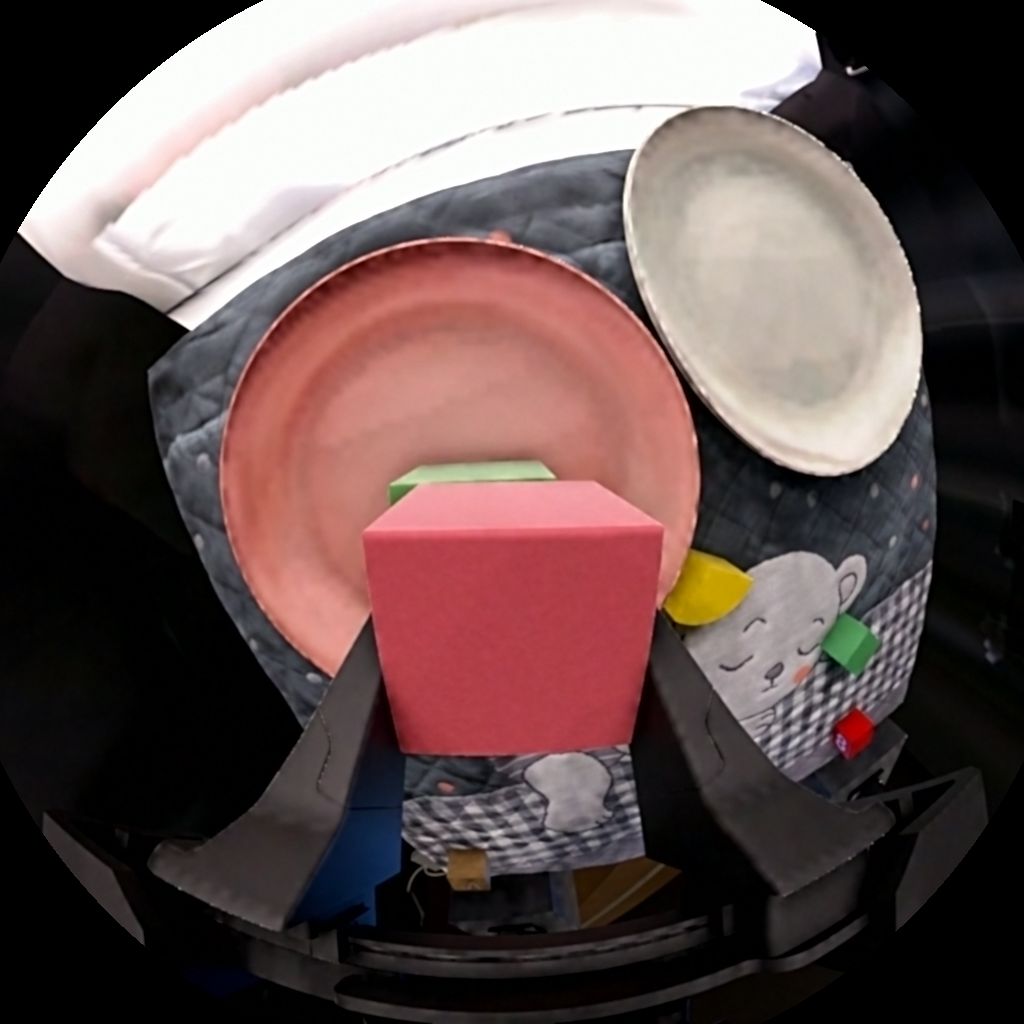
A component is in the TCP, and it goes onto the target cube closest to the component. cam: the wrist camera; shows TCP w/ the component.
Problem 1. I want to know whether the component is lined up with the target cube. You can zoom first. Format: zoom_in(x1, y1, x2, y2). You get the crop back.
zoom_in(300, 350, 760, 810)
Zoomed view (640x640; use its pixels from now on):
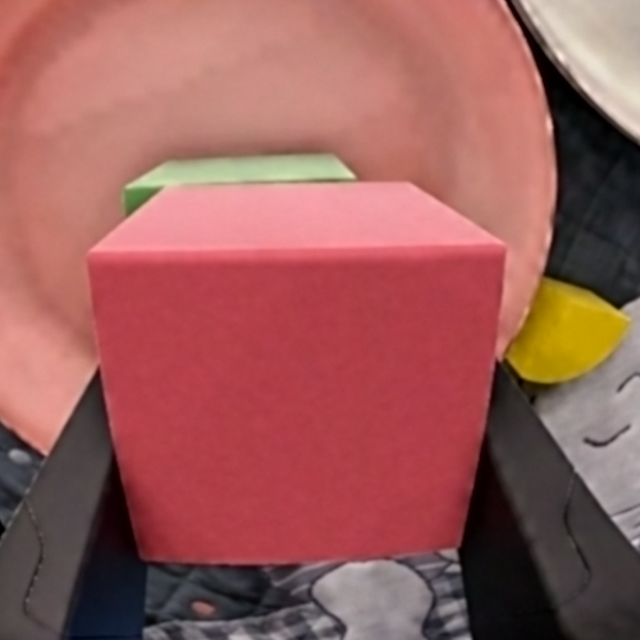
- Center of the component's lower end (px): [289, 300]
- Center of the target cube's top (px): [244, 296]
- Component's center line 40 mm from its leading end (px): [297, 399]
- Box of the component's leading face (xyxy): [165, 181, 410, 401]
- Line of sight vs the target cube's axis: 21 degrees
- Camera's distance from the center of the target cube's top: 11.8 cm
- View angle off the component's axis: 21 degrees
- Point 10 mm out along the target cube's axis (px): [241, 314]
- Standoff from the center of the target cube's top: 3 mm
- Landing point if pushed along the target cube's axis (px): [289, 295]
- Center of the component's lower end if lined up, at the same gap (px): [243, 301]
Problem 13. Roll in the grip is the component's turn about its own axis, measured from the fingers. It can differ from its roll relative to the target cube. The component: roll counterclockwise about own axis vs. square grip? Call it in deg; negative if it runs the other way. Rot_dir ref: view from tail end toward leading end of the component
-1
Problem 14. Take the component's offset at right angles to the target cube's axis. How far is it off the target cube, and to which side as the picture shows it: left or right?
10 mm to the right
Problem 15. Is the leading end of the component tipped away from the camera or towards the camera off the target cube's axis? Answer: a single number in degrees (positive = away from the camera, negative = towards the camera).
0
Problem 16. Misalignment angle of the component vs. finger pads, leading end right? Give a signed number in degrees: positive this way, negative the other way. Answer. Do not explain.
0
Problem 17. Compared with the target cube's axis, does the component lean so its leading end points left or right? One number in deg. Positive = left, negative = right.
0
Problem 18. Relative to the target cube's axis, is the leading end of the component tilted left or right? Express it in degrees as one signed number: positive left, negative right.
0
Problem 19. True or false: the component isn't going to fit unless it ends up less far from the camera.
False
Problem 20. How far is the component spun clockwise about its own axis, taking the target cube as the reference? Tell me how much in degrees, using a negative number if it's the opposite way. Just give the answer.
1
